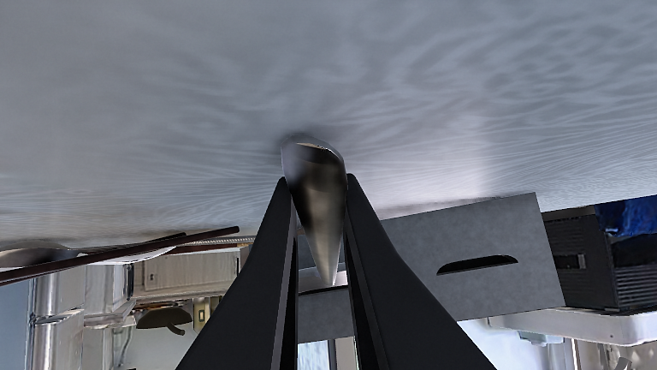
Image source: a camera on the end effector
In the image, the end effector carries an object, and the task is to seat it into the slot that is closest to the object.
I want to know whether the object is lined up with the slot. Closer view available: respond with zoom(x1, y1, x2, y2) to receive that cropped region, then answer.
zoom(170, 110, 430, 370)
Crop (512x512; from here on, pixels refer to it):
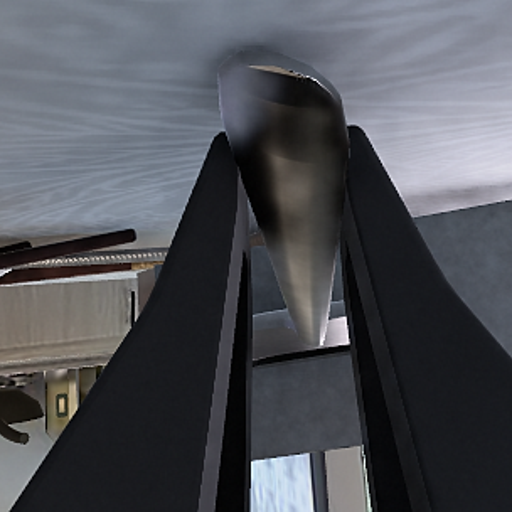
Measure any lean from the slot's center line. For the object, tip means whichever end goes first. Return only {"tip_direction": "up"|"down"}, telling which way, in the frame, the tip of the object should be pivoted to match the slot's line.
{"tip_direction": "up"}
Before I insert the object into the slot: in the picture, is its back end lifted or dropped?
Lifted
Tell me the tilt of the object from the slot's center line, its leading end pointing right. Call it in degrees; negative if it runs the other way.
-10
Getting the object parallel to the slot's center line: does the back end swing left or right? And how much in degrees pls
left, 10 deg
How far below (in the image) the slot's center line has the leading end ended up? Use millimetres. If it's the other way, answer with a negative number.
-1
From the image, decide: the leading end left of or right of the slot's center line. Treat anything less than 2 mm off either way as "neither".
neither
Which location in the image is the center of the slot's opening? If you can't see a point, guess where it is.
(311, 350)
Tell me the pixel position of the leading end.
(309, 350)
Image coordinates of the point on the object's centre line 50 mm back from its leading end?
(305, 315)
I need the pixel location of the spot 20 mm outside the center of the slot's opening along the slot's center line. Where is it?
(297, 356)
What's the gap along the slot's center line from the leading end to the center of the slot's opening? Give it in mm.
Unclear from nearly end-on: about 2 to 26 mm. A look from the side would settle it.
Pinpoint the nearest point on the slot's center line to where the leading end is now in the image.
(306, 352)
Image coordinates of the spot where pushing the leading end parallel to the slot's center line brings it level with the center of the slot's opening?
(314, 347)
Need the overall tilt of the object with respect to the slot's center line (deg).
16 deg
